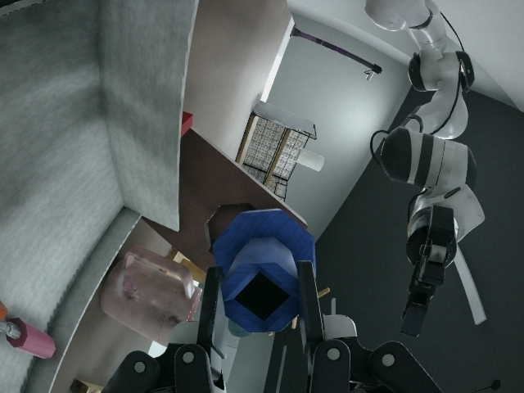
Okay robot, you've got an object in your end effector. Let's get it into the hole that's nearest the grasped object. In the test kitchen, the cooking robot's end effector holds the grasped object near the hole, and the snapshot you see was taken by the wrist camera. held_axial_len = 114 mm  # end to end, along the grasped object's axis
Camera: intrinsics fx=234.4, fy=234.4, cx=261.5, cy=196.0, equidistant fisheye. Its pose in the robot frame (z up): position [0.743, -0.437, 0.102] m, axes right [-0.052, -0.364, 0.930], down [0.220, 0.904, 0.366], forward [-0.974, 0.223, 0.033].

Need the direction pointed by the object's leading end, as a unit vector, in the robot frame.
[-0.98, 0.19, 0.06]
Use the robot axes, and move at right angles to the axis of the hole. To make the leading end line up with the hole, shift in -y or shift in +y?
+y
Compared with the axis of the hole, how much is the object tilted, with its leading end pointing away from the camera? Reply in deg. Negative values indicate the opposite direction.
7
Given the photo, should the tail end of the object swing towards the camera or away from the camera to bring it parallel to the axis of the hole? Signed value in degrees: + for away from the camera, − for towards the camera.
7
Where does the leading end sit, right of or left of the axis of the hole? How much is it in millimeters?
Right, 26.3 mm
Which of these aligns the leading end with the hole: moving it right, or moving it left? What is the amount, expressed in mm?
Left, 26.3 mm
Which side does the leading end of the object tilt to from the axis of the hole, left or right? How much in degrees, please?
Right, 2°
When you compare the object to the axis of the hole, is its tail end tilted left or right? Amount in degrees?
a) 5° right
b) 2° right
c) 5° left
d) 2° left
d
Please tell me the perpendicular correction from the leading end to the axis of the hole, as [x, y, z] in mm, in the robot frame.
[0.6, 8.3, -25.2]
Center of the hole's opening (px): (238, 236)
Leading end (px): (266, 242)
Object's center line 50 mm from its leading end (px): (265, 258)
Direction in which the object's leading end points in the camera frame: [0.04, -0.03, 1.00]
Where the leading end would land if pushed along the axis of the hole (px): (266, 238)
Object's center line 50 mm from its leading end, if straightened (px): (265, 266)
